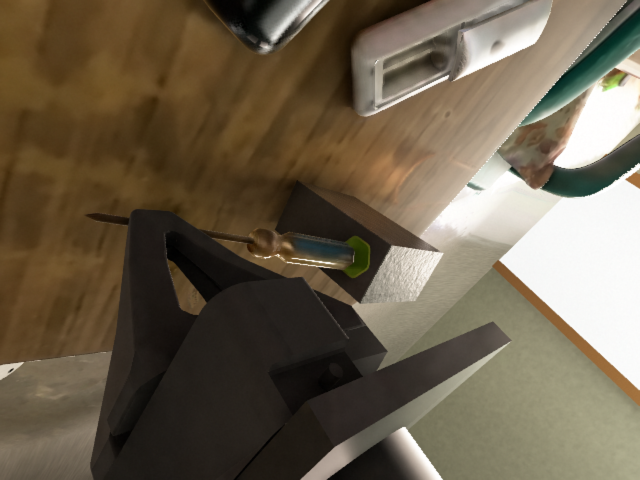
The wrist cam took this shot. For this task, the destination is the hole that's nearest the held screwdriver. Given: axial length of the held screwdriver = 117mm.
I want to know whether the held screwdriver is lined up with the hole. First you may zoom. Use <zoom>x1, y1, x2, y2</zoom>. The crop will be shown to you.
<zoom>270, 190, 410, 330</zoom>
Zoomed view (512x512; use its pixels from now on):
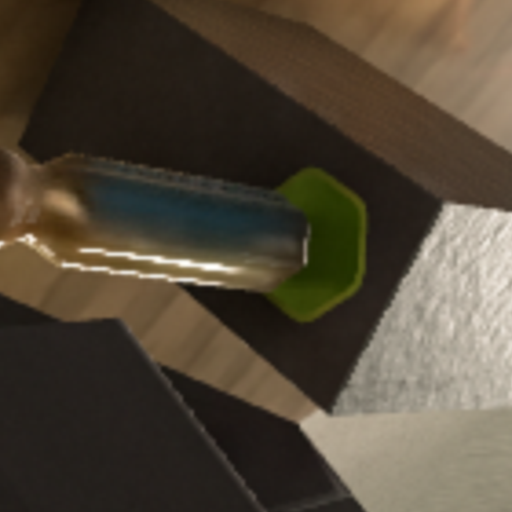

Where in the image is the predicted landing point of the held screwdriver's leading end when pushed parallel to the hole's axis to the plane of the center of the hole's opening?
[297, 244]

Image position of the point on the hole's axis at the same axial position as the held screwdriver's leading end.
[297, 243]

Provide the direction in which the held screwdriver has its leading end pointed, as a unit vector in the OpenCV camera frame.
[0.75, 0.14, 0.64]

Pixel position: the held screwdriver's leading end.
[288, 243]

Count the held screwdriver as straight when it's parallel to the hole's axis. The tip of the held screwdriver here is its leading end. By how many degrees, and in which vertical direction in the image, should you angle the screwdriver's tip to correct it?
2° up

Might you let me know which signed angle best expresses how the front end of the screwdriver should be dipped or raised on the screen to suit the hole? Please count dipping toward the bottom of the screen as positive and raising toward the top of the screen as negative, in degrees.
-2°

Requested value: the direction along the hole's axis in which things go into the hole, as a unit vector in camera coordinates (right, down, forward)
[0.66, 0.09, 0.74]

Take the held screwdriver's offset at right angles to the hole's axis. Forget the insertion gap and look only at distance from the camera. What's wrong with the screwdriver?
Too far from the camera.

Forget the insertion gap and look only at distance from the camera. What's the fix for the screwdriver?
Move it toward the camera.

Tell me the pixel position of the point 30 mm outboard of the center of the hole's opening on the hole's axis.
[160, 230]

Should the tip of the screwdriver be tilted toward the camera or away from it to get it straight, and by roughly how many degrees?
Away from the camera, 8°

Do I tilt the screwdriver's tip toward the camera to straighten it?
No.

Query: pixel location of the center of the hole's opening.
[307, 244]

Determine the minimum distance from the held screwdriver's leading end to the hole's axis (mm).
2 mm

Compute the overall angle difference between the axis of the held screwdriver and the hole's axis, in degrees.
8°
